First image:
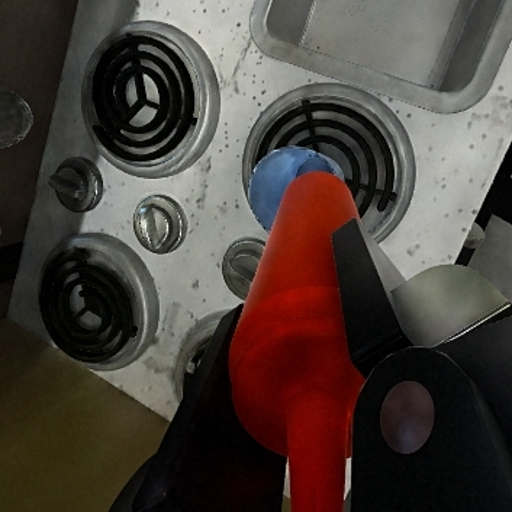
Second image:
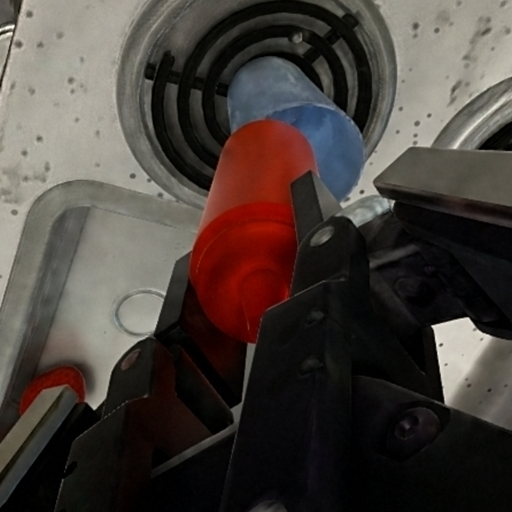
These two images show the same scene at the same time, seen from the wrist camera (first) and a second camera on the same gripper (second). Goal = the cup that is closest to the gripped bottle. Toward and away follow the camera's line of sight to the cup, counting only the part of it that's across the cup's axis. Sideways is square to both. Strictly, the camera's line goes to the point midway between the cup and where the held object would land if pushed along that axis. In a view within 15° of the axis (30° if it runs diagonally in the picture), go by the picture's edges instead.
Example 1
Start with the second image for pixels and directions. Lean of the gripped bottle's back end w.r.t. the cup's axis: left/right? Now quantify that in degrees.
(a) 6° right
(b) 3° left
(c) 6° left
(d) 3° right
c
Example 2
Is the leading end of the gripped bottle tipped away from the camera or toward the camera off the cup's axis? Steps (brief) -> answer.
Leading end at (267, 164)
50 mm back along its center line: (265, 219)
If it were straight, that would be at (299, 246)
The difference has a component of 34.7 px toward the camera
At about 2.99 px/mm, that's 34.7 / 2.99 = 11.6 mm
Its back end leans asin(11.6 / 50) = 13° that way, so its leading end points away from the camera
Answer: Away
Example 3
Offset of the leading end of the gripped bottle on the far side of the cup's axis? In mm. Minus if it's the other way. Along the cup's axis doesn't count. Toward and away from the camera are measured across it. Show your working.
The second image: leading end at (267, 164), cup at (301, 164)
The first image: leading end at (317, 204), cup at (293, 194)
Let g be the gap along the axis, d the offset away from the second image's camera, and s the offset to the right in the second image
s ≈ -11.0 mm
In the second image it looks -5.1 mm out along the axis: 0.51 g + 0.86 d + 0.04 s = -5.1
In the first image it looks 10.1 mm across the axis (down is positive): -0.99 d - 0.14 s = 10.1
Solving: g = 5.4 mm, d = -8.6 mm
Answer: -8.6
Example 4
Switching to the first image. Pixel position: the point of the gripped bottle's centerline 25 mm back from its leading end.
(317, 228)
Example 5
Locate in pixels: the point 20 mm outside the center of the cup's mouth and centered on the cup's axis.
(279, 202)
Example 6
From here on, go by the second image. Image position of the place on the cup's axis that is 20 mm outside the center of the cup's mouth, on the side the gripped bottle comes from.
(315, 191)
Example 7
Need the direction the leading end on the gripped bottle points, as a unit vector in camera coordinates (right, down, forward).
[0.04, -0.28, 0.96]
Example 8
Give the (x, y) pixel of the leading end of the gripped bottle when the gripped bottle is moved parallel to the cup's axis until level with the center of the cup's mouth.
(264, 157)
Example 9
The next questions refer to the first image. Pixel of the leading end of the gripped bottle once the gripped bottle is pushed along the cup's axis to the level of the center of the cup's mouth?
(319, 202)
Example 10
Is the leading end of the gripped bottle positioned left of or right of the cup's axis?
Right
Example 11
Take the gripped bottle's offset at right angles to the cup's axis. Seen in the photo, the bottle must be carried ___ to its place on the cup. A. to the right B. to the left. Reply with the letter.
B
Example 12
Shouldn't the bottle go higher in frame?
Yes
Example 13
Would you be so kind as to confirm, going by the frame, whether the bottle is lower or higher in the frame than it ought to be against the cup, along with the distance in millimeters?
Lower, 3.4 mm
